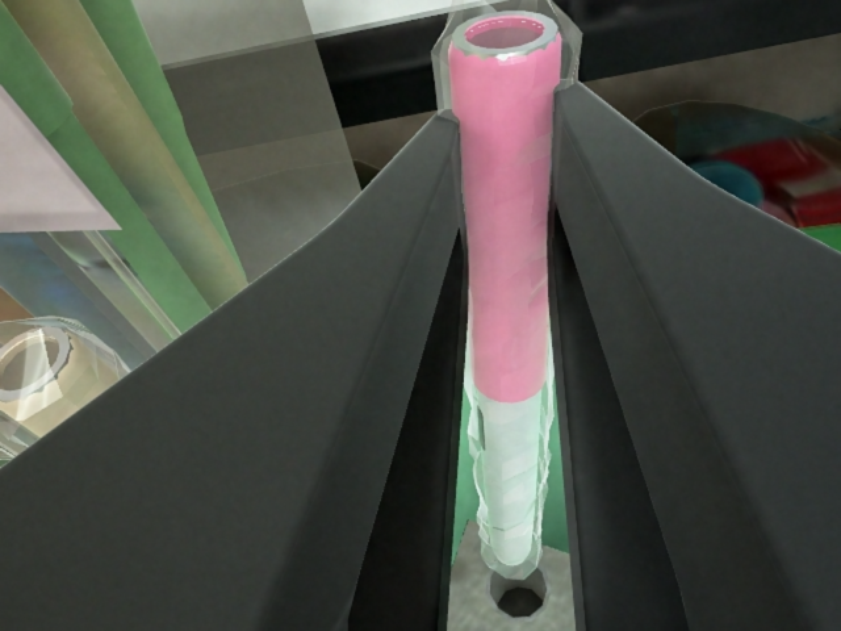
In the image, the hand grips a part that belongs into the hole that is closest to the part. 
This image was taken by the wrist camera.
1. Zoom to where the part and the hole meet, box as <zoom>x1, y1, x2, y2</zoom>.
<zoom>400, 361, 670, 631</zoom>
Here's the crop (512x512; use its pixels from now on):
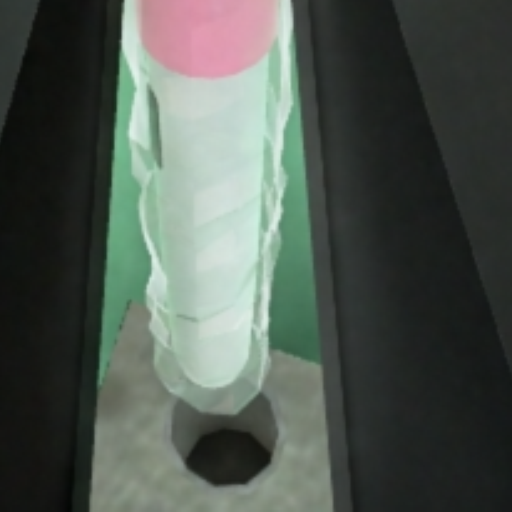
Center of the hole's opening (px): (223, 428)
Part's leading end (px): (211, 359)
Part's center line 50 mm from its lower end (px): (209, 184)
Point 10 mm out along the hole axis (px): (221, 412)
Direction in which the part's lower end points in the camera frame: [0.12, 0.68, 0.72]
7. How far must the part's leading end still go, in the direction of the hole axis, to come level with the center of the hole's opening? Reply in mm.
Hard to tell from nearly end-on: about 24 to 46 mm. A side view would settle it.
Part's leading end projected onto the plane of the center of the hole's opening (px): (219, 416)
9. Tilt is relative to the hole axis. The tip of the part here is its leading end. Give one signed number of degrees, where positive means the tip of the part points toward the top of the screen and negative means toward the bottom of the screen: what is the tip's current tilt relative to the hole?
-5.1
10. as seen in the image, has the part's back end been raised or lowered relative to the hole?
it's been raised.
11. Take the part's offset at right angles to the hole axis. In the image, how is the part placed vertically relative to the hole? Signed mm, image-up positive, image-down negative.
+2 mm
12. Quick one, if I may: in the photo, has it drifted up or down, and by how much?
Up, 2 mm
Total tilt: 5.7 deg
